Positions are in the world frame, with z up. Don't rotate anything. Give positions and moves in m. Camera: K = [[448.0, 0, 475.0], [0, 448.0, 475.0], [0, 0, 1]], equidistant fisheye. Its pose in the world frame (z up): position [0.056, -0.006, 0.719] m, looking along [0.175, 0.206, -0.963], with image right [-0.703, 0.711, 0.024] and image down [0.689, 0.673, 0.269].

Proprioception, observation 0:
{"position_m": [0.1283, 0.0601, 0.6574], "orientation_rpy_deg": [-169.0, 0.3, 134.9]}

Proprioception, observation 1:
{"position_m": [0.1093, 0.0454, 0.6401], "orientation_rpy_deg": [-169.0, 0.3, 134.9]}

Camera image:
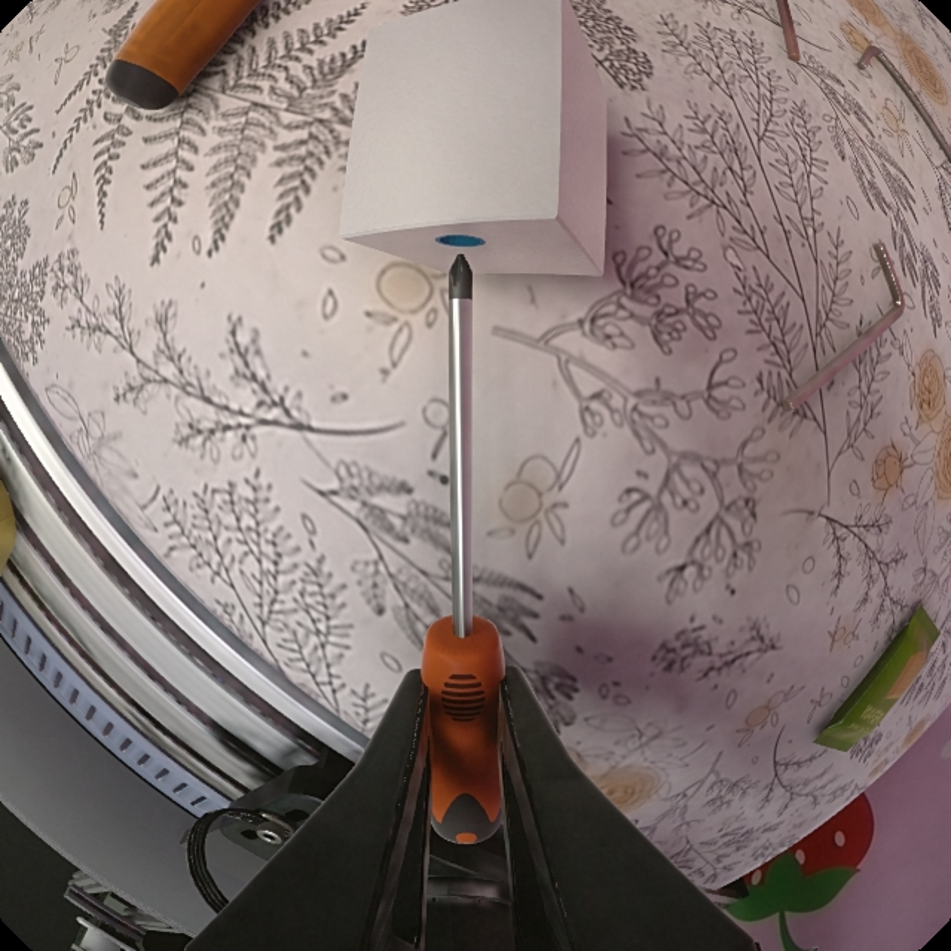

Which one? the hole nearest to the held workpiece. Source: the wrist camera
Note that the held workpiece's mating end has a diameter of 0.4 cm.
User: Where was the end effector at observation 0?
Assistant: [0.1283, 0.0601, 0.6574]
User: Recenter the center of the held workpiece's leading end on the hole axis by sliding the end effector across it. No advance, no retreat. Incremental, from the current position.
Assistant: [0.0001, -0.0001, 0.0033]
